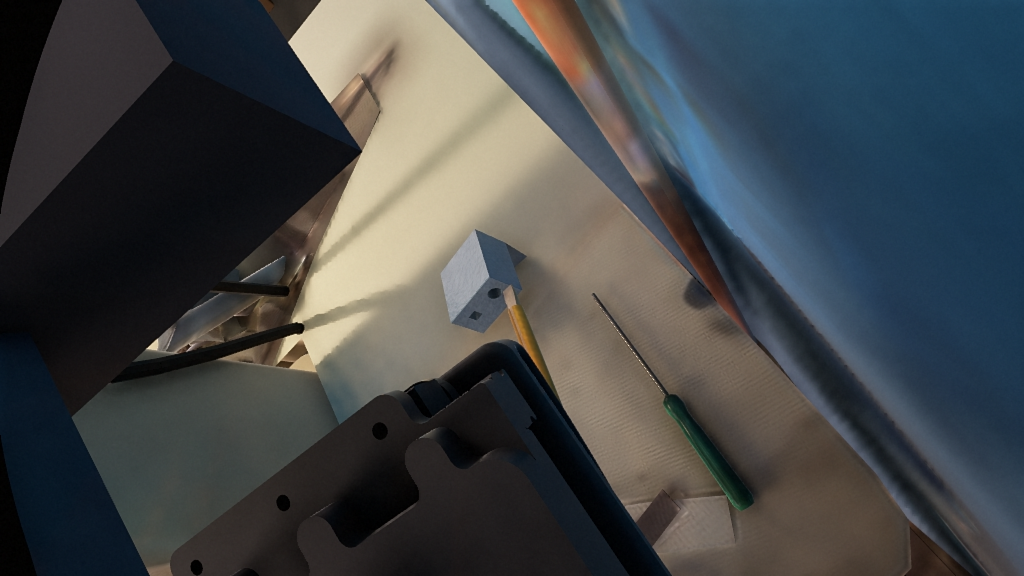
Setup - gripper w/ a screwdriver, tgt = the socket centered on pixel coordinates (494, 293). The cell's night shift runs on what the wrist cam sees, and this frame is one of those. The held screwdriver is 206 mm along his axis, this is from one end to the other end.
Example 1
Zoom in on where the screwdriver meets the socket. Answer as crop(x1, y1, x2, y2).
crop(450, 250, 550, 350)
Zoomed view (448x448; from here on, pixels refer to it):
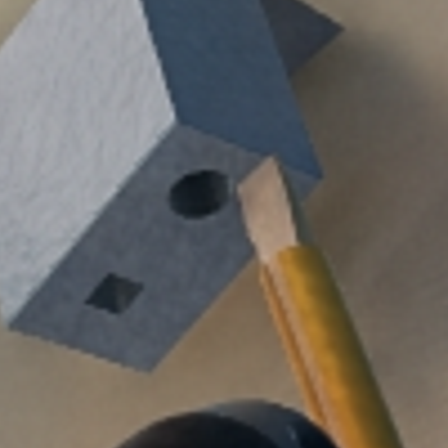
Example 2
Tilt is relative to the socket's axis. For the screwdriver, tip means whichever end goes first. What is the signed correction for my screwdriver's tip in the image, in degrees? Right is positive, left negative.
4°
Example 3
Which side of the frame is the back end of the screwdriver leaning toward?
Right
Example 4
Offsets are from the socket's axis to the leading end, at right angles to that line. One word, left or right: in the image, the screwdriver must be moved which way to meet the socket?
left
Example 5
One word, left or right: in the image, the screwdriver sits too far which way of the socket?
right
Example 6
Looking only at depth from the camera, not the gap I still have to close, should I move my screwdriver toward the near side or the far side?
Toward the far side.
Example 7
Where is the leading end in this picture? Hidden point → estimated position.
[257, 171]
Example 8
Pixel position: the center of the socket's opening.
[200, 194]
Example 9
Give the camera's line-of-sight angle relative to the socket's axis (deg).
45 deg
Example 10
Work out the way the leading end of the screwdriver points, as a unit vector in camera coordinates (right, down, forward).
[-0.29, -0.65, 0.70]
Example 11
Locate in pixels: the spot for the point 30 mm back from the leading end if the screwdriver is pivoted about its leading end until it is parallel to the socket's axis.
[324, 373]
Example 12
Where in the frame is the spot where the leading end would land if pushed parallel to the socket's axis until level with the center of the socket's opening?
[252, 158]
